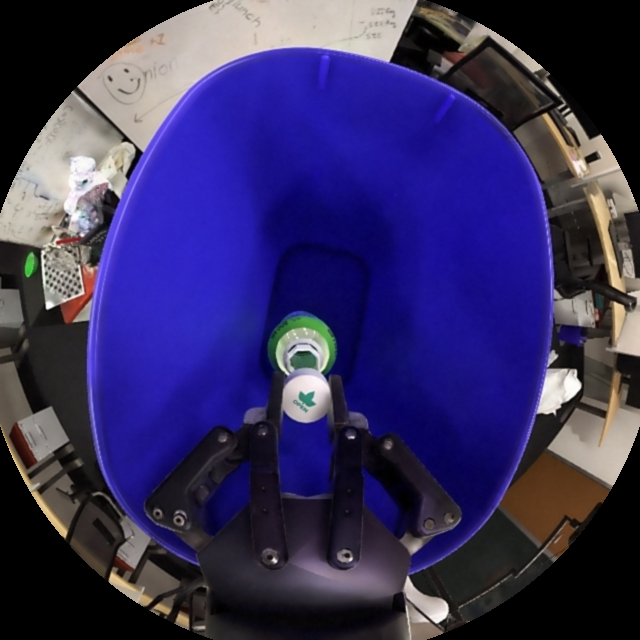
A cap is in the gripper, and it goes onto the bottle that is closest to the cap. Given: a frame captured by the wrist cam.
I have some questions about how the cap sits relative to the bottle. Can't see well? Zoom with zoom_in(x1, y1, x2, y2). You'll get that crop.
zoom_in(230, 320, 360, 450)
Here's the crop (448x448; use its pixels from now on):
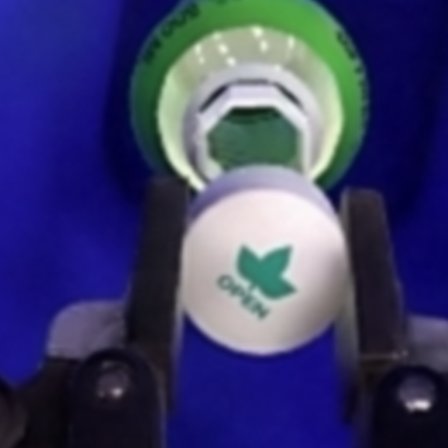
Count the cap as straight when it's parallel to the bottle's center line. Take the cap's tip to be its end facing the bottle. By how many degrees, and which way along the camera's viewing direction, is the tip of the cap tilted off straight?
4.7° away from the camera
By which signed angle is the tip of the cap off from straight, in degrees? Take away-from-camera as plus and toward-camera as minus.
+4.7°
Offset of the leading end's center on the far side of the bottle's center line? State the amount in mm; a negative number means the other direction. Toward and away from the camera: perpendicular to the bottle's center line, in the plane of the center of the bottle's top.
13.5
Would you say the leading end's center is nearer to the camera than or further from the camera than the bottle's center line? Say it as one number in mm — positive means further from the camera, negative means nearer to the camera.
13.5
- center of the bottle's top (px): (254, 154)
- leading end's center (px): (260, 240)
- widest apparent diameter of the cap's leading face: 156 px
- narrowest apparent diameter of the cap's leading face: 148 px
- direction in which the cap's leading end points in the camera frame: [-0.08, 0.02, 1.00]
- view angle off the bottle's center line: 14.5°
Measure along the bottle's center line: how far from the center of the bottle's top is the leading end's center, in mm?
Unclear when looking along the axis: about 9 to 26 mm. A side view would settle it.
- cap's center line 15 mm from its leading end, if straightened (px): (263, 270)
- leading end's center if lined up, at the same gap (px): (256, 172)
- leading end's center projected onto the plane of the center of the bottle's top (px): (258, 217)
